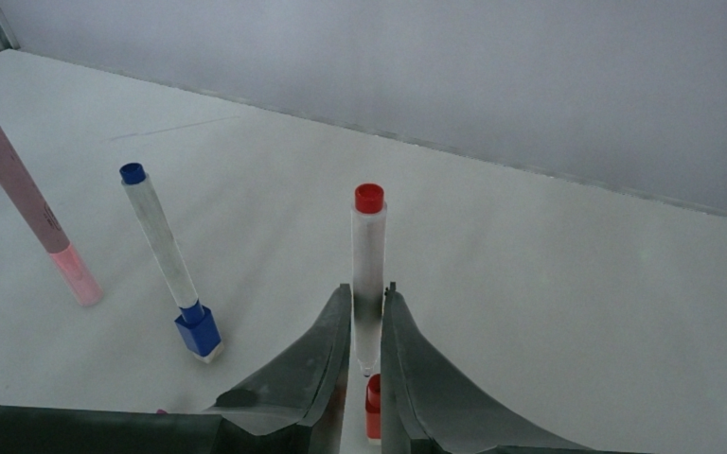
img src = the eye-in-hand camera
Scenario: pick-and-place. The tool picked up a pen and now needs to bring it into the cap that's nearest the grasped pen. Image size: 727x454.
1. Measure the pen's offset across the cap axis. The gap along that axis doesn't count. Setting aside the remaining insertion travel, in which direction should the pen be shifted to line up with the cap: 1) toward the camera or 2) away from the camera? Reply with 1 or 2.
1
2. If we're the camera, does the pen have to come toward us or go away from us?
toward us
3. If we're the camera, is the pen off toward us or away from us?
away from us
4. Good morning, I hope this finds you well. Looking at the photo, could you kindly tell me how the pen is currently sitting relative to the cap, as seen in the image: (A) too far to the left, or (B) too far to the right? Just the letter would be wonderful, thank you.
A
